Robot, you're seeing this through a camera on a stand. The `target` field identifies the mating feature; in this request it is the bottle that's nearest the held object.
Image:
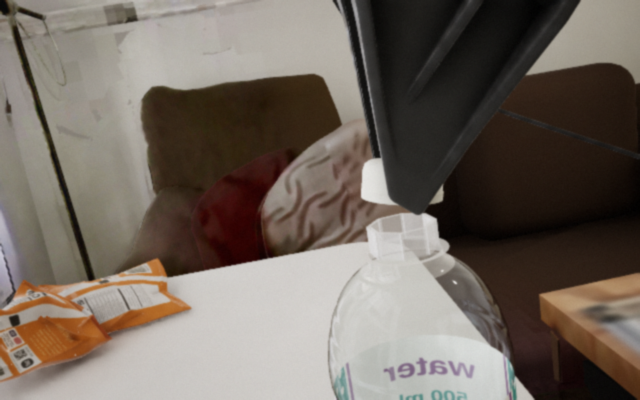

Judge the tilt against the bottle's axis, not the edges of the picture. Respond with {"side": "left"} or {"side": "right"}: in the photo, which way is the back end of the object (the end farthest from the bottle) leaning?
{"side": "right"}

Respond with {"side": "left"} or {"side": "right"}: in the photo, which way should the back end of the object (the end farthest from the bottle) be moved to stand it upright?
{"side": "left"}

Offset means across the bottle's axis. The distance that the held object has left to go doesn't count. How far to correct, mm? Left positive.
1 mm

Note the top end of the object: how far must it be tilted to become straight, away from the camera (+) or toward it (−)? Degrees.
-4°

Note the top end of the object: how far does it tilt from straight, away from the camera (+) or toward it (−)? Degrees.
4°

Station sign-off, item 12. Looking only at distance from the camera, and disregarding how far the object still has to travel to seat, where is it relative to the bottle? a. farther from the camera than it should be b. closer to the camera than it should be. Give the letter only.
a

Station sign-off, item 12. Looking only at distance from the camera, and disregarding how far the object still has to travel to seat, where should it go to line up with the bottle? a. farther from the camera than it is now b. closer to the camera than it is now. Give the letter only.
b
